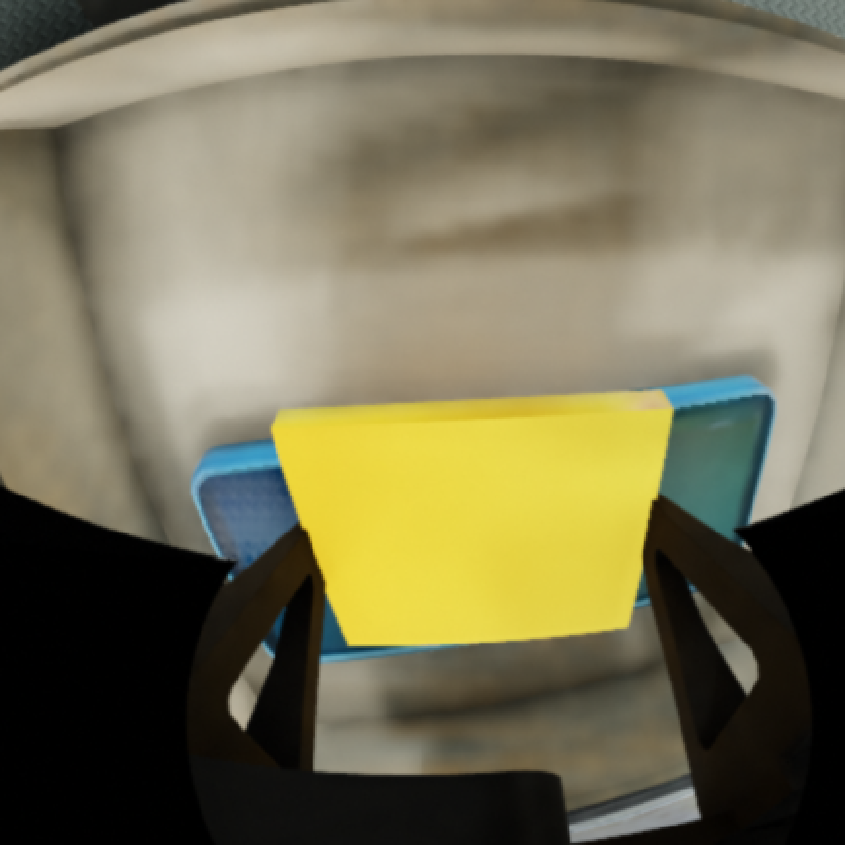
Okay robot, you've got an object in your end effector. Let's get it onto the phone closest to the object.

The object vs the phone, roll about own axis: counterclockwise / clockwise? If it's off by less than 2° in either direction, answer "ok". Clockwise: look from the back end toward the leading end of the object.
ok

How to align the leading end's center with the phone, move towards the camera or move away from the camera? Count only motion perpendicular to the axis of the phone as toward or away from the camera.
away

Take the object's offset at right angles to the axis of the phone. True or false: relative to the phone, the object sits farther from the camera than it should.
False

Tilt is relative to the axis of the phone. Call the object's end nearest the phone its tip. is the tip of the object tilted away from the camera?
no

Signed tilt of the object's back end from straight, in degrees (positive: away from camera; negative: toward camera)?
+2°

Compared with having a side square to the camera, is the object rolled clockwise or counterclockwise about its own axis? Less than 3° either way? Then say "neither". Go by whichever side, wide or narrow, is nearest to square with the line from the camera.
neither

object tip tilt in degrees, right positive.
8

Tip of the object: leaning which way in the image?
Right

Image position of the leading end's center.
[479, 532]

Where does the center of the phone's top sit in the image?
[513, 552]

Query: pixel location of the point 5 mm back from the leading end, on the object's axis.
[480, 546]

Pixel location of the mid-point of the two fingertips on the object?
[479, 526]

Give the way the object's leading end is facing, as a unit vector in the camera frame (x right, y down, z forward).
[-0.09, -0.50, 0.86]

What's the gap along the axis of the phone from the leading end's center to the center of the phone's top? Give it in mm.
13 mm

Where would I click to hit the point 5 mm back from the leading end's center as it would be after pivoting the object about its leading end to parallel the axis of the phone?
[483, 545]
